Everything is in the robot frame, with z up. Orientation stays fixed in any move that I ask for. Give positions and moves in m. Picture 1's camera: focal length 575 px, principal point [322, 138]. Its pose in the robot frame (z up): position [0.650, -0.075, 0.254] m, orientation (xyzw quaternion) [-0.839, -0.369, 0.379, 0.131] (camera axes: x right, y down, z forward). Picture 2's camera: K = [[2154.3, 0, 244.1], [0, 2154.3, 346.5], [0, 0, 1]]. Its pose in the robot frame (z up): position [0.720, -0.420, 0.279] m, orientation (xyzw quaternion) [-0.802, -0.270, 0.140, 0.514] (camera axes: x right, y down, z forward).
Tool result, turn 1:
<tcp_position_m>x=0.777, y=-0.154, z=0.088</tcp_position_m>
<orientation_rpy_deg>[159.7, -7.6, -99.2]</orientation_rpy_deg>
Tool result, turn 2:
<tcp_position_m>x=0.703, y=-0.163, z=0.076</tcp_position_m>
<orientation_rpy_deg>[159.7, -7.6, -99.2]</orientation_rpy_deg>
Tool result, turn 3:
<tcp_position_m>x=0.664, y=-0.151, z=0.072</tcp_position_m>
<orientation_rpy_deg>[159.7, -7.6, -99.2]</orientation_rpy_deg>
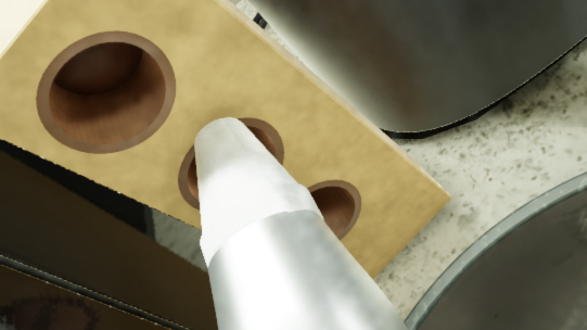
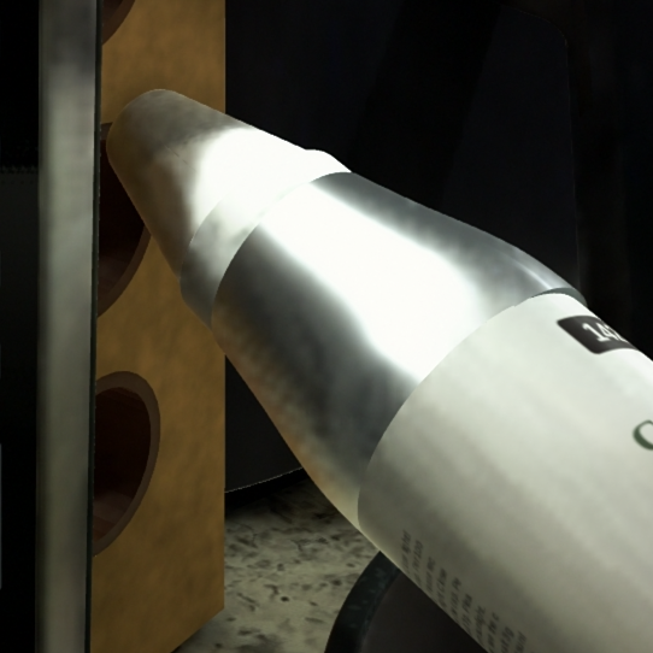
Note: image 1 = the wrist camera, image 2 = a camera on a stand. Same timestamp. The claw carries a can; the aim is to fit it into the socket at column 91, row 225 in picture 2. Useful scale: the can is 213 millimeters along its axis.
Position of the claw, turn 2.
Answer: x=0.703, y=-0.163, z=0.076
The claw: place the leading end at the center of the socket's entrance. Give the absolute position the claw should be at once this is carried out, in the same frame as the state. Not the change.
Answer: x=0.660, y=-0.159, z=0.052
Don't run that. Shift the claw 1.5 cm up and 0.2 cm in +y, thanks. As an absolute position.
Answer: x=0.664, y=-0.149, z=0.087
